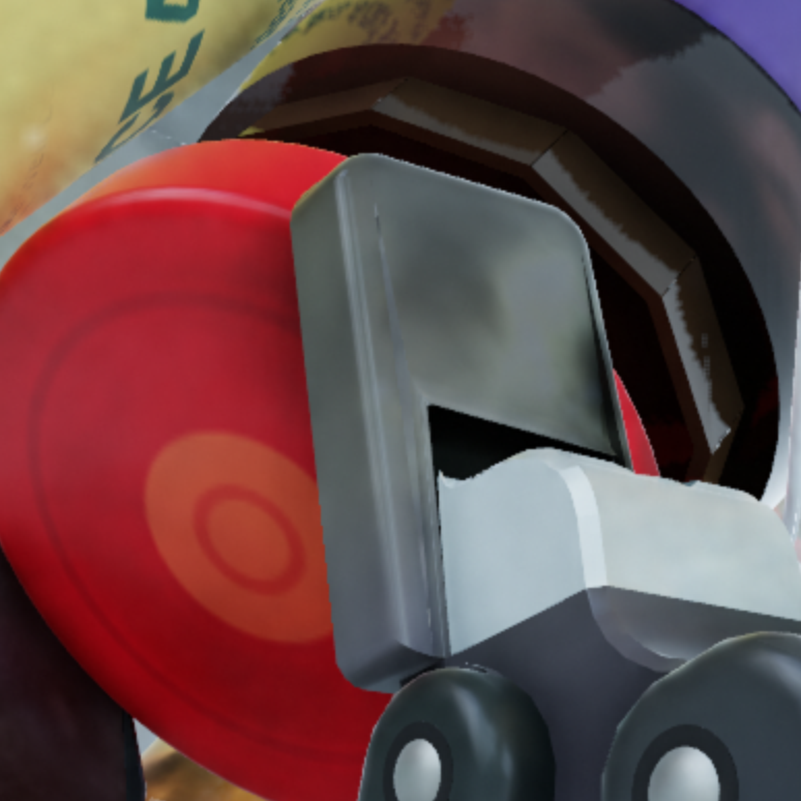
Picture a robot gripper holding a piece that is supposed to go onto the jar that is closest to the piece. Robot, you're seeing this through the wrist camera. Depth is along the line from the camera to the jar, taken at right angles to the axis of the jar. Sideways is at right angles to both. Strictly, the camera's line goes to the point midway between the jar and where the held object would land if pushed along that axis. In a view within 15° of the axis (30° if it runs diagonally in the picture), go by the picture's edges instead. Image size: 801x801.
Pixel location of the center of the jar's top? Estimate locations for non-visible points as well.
x=402, y=394

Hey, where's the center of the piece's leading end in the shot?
x=311, y=474

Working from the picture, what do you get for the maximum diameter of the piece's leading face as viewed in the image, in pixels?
735

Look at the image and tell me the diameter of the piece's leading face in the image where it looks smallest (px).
524

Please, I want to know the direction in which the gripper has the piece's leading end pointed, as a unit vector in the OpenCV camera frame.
[0.59, -0.48, 0.65]

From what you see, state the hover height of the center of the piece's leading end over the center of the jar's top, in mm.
15.4

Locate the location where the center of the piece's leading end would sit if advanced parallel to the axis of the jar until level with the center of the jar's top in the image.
x=397, y=388

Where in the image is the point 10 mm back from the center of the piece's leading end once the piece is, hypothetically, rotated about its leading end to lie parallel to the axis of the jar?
x=250, y=536

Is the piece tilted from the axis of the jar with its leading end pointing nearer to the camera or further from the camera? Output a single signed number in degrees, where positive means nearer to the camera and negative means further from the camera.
-4

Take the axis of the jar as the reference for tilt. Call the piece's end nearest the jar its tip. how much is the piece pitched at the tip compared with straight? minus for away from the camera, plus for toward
-4°

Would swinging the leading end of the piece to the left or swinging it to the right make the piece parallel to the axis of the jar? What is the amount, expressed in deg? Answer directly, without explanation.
0°
